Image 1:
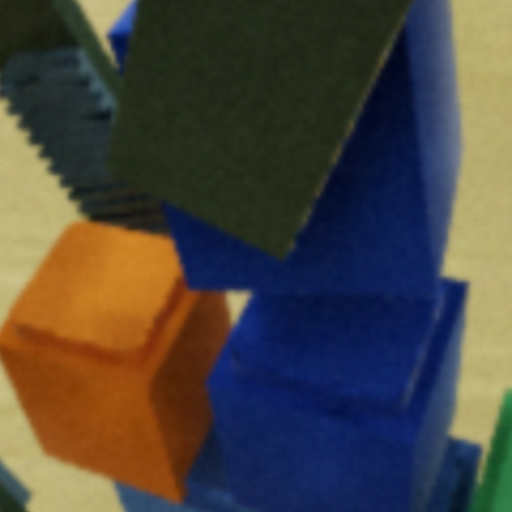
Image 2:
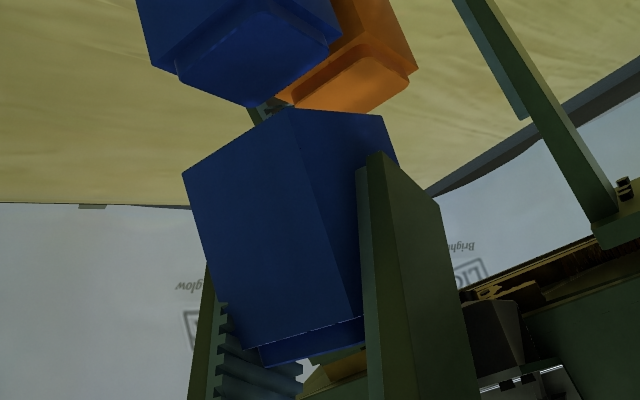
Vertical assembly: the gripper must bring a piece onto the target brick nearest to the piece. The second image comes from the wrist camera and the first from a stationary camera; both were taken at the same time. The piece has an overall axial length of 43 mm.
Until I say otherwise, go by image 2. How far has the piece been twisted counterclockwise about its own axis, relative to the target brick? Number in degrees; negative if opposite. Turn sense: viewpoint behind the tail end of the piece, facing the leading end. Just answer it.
+8
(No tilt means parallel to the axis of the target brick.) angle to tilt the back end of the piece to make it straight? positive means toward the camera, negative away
+11°
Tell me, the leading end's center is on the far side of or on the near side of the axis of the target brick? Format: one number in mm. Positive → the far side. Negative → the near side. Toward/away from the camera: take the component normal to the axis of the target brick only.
+0.4
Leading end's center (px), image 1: x=329, y=219
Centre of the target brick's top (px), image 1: x=337, y=312
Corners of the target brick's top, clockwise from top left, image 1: x=284, y=234, x=451, y=269, x=401, y=406, x=221, y=355
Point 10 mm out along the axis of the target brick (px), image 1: x=335, y=268
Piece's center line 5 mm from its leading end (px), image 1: x=323, y=189
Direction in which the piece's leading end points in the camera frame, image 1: [0.30, 0.77, 0.56]
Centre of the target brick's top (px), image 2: x=257, y=66
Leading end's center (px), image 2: x=283, y=143
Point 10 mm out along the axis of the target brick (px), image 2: x=269, y=103
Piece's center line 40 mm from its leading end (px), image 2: x=342, y=324
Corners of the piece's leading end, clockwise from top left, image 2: x=180, y=173, x=285, y=106, x=382, y=114, x=282, y=169
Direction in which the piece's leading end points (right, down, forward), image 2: [-0.31, -0.94, 0.16]
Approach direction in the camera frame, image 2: [-0.30, -0.89, 0.34]
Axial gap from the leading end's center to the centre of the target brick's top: 20.0 mm
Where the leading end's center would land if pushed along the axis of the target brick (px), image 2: x=258, y=67
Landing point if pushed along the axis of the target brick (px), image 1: x=333, y=311
